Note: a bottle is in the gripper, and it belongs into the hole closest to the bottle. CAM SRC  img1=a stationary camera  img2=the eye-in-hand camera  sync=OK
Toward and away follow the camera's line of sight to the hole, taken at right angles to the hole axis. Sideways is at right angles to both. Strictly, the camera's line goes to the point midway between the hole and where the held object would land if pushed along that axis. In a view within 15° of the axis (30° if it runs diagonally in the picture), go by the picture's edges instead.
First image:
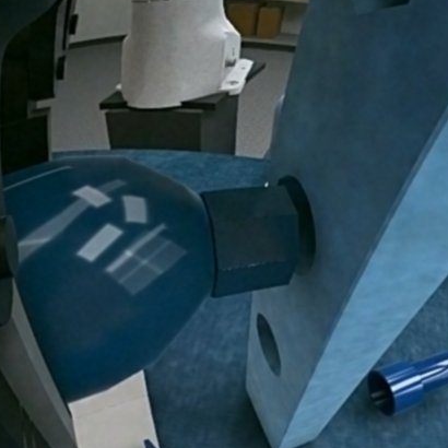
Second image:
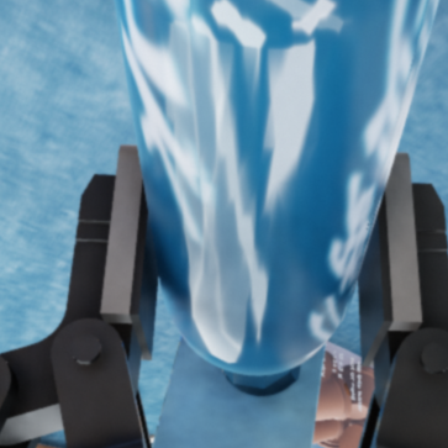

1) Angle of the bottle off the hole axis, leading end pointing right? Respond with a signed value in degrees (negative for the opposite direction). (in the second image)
-0.5
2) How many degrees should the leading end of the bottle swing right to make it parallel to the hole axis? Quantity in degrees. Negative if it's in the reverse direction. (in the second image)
0.5
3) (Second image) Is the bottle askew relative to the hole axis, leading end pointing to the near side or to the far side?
Far side
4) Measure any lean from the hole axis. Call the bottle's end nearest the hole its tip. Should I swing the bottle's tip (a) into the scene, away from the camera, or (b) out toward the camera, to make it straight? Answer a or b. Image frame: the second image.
b
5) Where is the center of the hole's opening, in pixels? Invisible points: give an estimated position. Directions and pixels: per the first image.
(292, 226)
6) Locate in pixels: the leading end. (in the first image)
(278, 234)
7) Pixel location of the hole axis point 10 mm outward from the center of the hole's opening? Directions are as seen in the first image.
(247, 236)
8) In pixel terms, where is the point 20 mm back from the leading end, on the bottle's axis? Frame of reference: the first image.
(182, 250)
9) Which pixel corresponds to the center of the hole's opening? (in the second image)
(261, 359)
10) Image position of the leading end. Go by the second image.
(254, 352)
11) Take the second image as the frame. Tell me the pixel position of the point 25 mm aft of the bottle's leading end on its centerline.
(257, 307)
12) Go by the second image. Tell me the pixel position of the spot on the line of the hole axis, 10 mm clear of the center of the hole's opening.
(263, 339)
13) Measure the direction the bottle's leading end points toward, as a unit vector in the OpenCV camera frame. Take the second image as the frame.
[0.00, 0.41, 0.91]
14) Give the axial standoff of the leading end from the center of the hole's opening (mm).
3.8
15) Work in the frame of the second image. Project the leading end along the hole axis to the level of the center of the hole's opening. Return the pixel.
(254, 360)
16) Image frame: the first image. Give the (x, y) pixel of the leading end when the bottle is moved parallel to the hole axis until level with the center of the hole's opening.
(296, 231)
